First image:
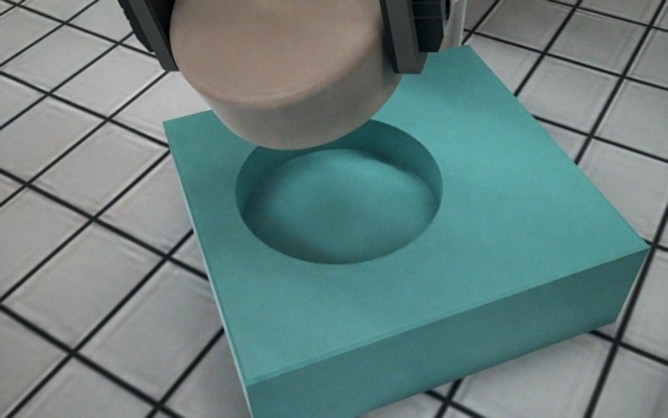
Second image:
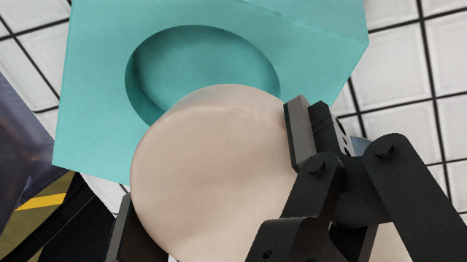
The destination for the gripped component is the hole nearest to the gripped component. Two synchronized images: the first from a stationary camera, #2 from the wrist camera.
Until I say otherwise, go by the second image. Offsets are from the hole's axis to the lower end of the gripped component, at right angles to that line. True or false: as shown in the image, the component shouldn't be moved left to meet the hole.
False

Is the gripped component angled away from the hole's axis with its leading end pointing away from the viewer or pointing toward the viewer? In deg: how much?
away, 22°

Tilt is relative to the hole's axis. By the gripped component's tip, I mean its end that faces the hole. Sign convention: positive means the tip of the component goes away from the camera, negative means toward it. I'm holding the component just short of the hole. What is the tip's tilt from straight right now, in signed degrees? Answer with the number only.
22
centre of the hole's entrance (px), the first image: [338, 182]
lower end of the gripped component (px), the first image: [305, 54]
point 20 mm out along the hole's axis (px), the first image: [336, 136]
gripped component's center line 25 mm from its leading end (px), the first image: [276, 1]
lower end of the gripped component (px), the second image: [233, 165]
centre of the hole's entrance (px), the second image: [202, 92]
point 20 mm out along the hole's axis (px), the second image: [195, 123]
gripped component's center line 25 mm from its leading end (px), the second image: [218, 193]
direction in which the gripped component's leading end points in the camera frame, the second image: [0.19, -0.32, 0.93]
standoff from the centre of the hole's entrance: 39.2 mm
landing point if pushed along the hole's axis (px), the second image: [242, 99]
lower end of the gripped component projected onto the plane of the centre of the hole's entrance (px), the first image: [313, 152]
